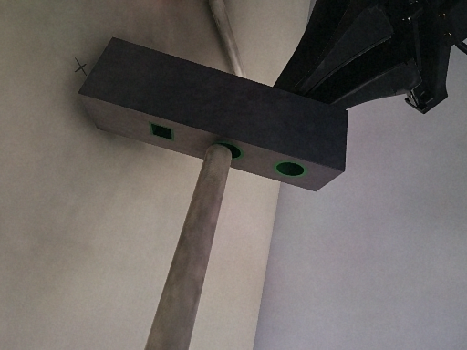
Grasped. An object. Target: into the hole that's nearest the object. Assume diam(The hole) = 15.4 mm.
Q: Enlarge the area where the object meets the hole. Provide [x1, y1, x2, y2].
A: [140, 130, 260, 250]
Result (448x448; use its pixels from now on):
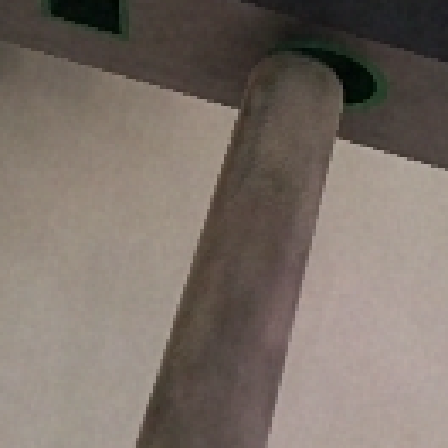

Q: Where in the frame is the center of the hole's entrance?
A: (325, 77)

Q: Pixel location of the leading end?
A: (299, 78)

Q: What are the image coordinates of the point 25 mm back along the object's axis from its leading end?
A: (263, 212)

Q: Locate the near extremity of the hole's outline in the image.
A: (333, 51)

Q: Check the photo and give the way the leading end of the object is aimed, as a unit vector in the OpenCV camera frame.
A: [0.16, -0.77, 0.62]

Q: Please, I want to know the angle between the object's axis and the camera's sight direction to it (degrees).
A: 47 degrees

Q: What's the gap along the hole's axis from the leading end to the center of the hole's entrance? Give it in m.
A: 0.0013 m

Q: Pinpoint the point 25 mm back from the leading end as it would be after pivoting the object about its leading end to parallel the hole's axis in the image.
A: (255, 231)

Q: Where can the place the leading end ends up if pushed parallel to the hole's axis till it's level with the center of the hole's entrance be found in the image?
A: (301, 71)

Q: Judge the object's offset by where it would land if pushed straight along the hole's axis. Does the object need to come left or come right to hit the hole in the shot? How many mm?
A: Right, 3.7 mm

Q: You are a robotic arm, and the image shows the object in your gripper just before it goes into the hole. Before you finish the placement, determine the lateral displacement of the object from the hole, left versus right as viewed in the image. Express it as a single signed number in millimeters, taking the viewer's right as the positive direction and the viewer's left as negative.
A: -3.7 mm

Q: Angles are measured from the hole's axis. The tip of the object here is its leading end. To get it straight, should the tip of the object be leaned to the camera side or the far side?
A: Lean it 14° to the camera side.

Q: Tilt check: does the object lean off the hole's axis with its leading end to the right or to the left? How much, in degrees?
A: left, 1 degree
